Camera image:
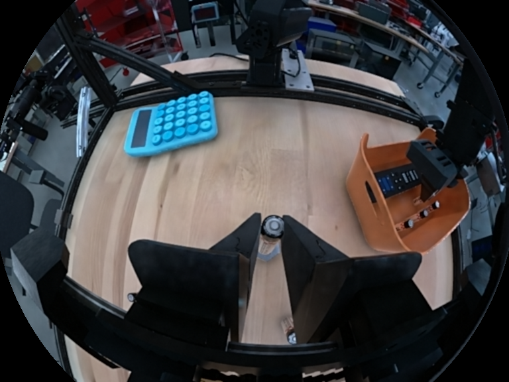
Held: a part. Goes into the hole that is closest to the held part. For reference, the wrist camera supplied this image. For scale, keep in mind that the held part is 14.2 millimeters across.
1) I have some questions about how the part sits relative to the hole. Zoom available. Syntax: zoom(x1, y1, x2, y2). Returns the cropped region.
zoom(200, 190, 300, 290)
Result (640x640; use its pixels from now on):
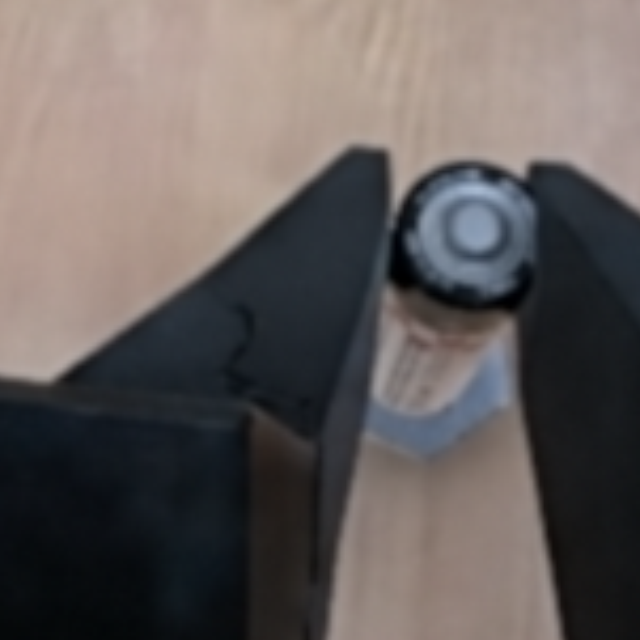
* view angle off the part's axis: 15°
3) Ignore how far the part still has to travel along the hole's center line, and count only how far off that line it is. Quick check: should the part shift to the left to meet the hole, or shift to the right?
It should shift to the right.
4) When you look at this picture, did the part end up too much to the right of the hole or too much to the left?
left
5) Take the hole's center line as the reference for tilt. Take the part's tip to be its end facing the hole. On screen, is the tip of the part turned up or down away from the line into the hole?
down
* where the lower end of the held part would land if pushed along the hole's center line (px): x=408, y=376
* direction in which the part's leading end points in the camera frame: [-0.05, 0.52, 0.85]
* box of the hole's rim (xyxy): [362, 304, 475, 416]
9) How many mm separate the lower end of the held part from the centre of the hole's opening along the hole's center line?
Unclear from nearly end-on: probably 19 to 38 mm. A look from the side would settle it.
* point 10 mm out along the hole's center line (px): x=421, y=354
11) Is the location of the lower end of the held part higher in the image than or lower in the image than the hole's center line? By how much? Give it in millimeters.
2.4 mm lower
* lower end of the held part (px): x=414, y=362
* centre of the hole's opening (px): x=419, y=360
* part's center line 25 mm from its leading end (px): x=439, y=307
